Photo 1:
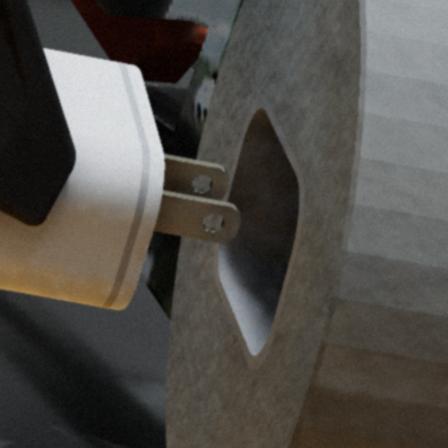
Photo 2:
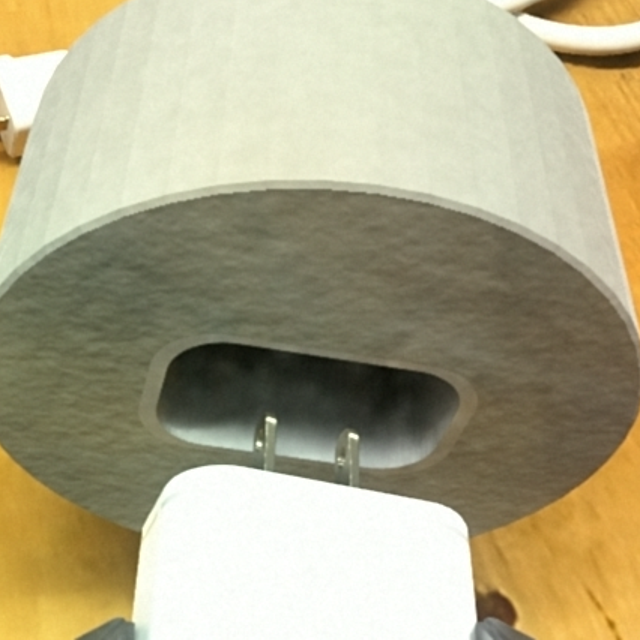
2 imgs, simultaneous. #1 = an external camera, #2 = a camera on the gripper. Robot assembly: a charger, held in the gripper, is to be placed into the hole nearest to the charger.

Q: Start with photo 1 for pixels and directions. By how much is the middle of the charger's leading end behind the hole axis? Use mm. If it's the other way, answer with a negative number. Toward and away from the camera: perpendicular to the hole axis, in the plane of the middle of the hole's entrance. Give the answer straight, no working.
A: -0.3

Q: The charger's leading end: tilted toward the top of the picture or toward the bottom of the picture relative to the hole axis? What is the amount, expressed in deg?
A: down, 0.4 degrees

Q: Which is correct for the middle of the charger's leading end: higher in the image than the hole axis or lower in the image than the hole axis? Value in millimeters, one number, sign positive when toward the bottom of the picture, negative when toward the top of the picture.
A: -2.9

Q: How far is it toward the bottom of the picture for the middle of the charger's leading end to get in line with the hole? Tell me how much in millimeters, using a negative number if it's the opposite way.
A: +2.9

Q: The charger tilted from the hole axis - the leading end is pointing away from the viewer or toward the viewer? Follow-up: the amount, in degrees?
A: away, 0.7 degrees

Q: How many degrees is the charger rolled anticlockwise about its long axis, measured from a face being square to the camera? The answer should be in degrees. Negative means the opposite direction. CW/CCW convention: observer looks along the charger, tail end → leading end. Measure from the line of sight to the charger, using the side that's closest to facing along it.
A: -25.3

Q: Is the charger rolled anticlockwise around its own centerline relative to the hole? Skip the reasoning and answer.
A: no

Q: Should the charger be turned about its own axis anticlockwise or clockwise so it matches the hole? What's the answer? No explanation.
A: anticlockwise
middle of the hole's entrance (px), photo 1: (257, 229)
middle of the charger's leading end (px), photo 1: (232, 205)
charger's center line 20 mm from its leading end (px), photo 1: (104, 182)
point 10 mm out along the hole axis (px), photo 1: (193, 218)
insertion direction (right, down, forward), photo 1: [0.97, 0.18, 0.15]
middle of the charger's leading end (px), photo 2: (306, 425)
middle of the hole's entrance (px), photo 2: (306, 409)
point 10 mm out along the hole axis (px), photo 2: (305, 470)
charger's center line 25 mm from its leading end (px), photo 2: (304, 595)
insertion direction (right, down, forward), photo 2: [0.01, -0.66, 0.75]
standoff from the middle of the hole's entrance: 4.5 mm
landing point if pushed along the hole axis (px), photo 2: (306, 398)
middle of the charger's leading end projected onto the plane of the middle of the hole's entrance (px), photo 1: (261, 211)
